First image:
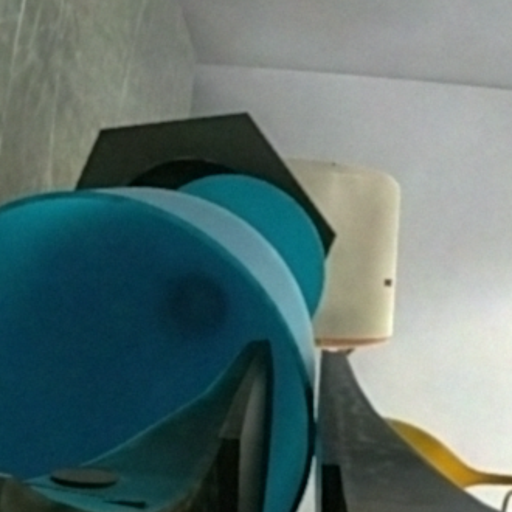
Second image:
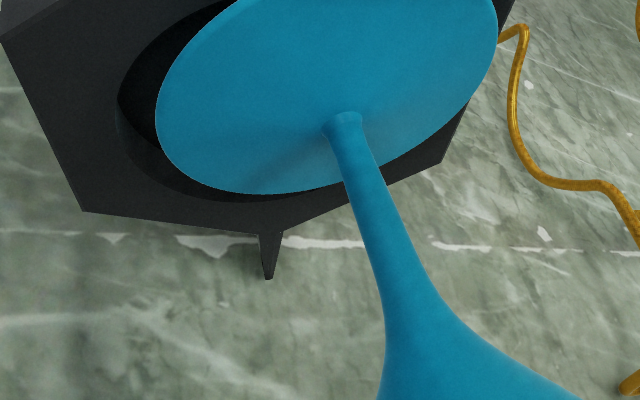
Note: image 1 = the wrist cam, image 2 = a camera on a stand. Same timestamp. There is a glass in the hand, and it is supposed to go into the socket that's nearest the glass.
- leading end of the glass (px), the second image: [330, 96]
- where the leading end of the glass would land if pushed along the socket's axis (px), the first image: [231, 269]
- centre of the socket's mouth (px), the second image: [276, 117]
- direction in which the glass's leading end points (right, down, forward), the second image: [-0.30, -0.86, 0.41]
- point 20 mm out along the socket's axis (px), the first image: [178, 253]
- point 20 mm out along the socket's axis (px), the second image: [292, 181]
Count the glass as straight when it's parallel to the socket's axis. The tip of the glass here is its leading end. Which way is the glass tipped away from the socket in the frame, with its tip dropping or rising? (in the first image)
rising
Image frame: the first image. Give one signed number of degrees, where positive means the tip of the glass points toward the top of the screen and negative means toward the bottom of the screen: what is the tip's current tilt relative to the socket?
5.5
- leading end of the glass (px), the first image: [229, 270]
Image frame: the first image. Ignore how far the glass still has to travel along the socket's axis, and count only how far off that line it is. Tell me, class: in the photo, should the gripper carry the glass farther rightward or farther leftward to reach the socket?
It should carry it farther leftward.
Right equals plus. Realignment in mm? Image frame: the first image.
-19 mm
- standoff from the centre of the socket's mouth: 11 mm
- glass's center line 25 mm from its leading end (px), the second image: [368, 193]
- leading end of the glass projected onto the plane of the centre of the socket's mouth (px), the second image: [319, 61]
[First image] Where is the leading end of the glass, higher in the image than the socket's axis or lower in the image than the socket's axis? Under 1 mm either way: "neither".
lower
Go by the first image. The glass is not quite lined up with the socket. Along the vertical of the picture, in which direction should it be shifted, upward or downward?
Upward
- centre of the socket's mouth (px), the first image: [185, 250]
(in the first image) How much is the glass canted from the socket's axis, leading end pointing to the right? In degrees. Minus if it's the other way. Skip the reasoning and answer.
4.8
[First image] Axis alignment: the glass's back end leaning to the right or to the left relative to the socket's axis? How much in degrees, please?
4.8° left
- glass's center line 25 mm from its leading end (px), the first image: [218, 282]
